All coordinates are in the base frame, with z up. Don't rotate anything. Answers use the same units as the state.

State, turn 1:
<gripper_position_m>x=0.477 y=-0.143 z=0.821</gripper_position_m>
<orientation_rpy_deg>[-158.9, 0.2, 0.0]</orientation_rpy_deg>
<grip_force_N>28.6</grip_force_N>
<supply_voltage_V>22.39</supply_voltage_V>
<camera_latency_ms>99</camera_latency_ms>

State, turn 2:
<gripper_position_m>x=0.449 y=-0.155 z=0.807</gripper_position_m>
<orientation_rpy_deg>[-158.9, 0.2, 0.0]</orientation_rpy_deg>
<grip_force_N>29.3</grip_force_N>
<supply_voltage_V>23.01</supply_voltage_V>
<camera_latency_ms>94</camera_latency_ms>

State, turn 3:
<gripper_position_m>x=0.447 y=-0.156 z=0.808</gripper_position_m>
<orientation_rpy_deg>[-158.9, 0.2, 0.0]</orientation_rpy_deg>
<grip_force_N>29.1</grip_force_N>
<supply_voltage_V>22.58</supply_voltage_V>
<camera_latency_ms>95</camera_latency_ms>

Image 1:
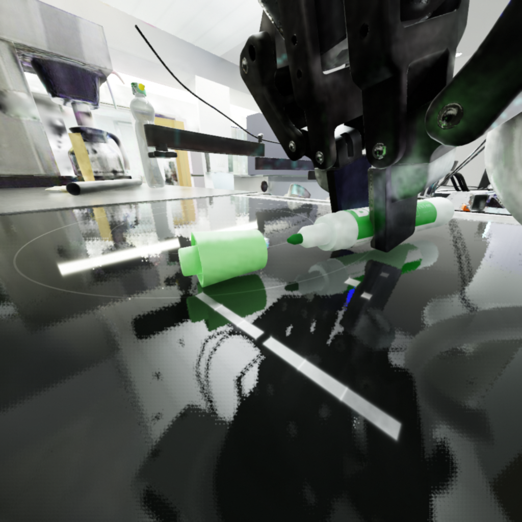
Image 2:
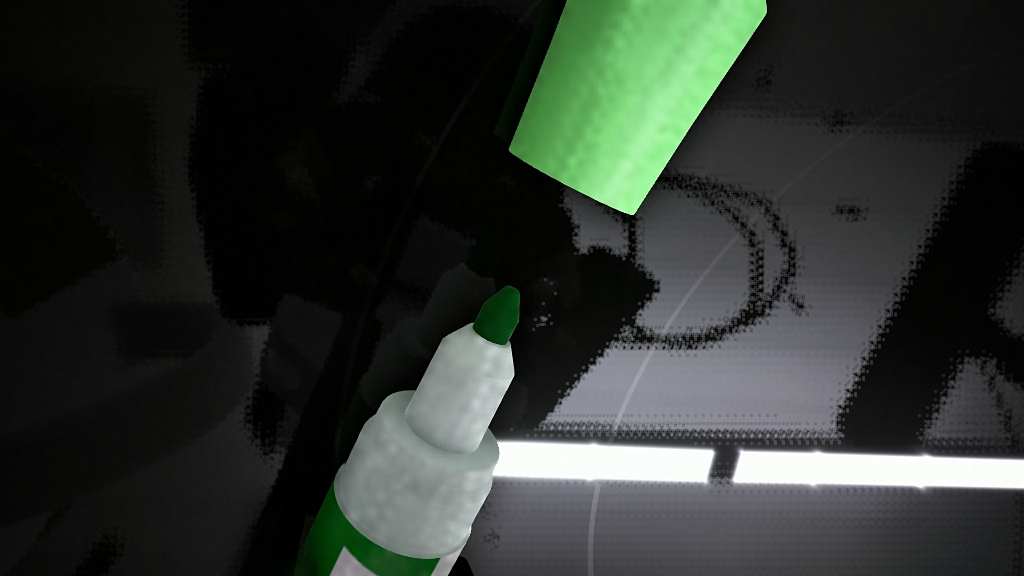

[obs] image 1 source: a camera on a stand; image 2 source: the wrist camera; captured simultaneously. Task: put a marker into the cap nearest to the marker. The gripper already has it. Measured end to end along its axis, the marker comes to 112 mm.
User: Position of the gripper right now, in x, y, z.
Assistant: x=0.447 y=-0.156 z=0.808

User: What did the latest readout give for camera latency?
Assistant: 95 ms
